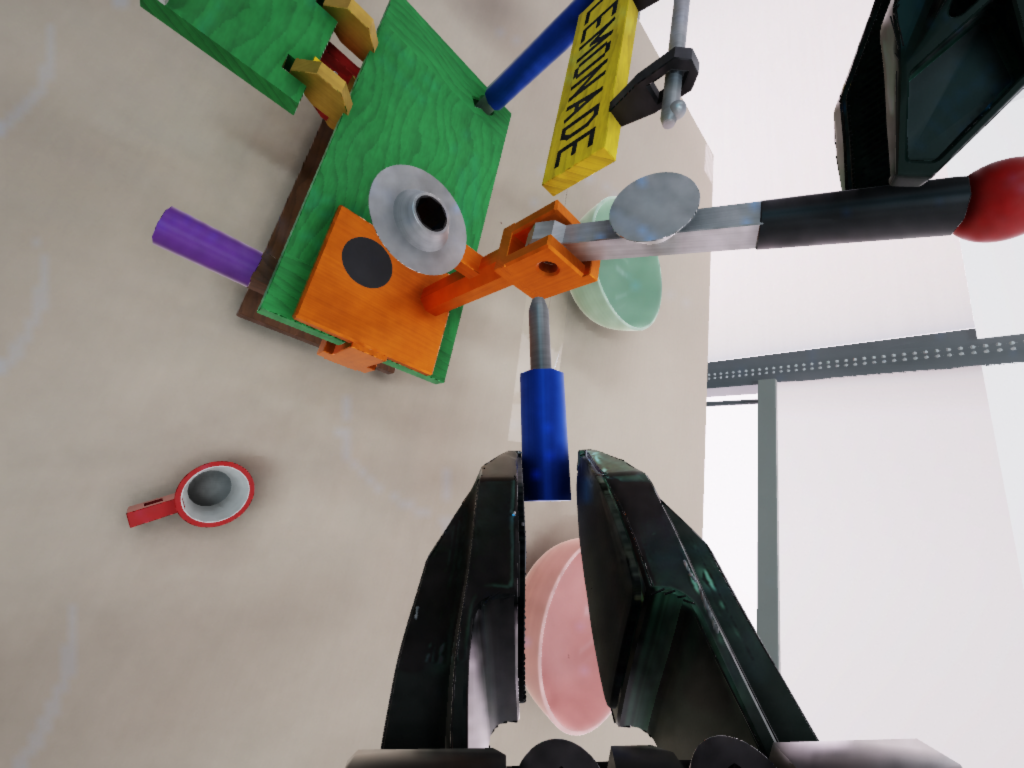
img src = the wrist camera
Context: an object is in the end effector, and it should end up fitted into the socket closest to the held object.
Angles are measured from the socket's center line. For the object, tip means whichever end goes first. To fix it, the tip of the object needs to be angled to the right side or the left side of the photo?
It needs to be angled to the right side.
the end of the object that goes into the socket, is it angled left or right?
left
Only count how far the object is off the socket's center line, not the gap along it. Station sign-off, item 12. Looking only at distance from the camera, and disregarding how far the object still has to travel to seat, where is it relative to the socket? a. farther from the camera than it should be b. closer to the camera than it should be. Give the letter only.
b
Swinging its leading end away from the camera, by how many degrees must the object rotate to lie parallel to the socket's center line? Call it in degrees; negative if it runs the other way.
-1
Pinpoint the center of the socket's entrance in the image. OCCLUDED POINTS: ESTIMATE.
x=547, y=268
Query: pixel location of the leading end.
x=538, y=299
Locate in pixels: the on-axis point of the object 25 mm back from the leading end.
x=541, y=377
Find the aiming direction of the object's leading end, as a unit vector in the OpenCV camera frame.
[-0.02, -0.95, 0.31]
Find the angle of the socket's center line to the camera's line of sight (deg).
56
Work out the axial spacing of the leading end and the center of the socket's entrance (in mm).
16.5
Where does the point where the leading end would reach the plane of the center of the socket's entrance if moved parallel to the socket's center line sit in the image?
x=547, y=253
